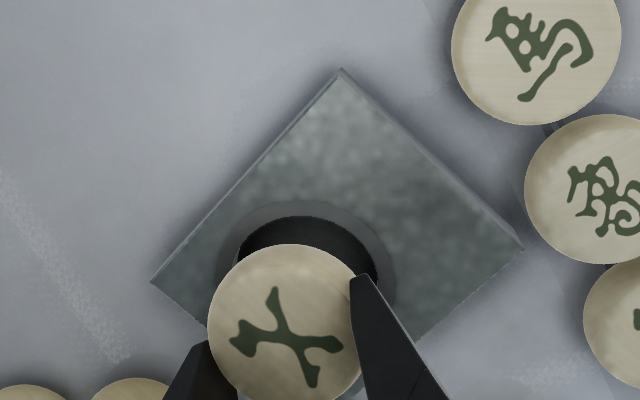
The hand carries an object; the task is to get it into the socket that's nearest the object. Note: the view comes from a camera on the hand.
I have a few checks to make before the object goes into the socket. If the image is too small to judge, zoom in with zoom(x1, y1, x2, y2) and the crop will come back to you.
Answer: zoom(140, 90, 440, 390)
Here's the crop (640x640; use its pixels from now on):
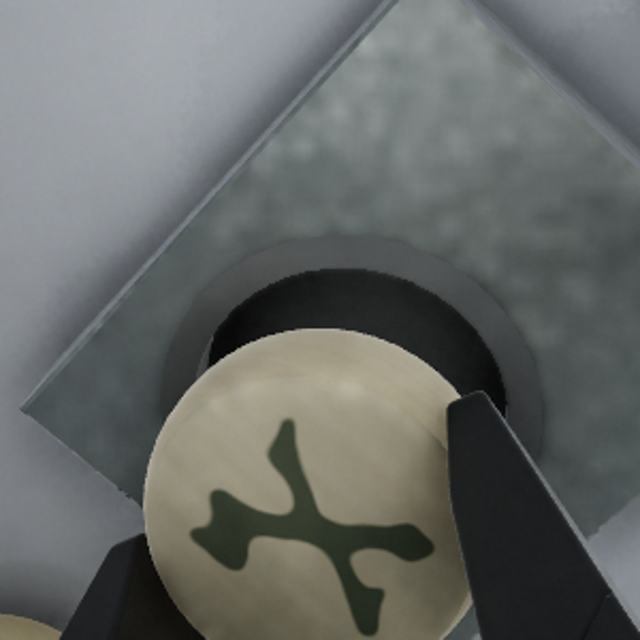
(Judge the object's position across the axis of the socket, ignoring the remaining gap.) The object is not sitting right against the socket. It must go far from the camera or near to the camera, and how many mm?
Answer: Far from the camera, by 1.6 mm.
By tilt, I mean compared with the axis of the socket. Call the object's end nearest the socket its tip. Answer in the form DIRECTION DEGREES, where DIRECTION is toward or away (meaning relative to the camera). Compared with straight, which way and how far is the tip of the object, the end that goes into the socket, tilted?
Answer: away 4
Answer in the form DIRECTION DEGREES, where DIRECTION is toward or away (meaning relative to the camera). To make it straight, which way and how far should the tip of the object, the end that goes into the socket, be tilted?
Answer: toward 4
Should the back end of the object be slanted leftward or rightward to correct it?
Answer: It should be slanted rightward.
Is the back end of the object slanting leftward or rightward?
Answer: It slants leftward.
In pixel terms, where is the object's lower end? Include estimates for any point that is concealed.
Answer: [333, 477]
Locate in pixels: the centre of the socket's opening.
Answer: [349, 416]
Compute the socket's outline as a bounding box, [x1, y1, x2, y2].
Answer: [194, 268, 507, 553]
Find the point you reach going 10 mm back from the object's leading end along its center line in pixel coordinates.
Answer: [315, 518]
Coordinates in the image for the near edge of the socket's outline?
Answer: [384, 273]
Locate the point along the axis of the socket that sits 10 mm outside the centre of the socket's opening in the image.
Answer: [339, 455]
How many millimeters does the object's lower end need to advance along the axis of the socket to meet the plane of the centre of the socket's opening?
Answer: 17.9 mm
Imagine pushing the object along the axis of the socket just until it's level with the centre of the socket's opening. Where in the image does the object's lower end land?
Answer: [351, 404]
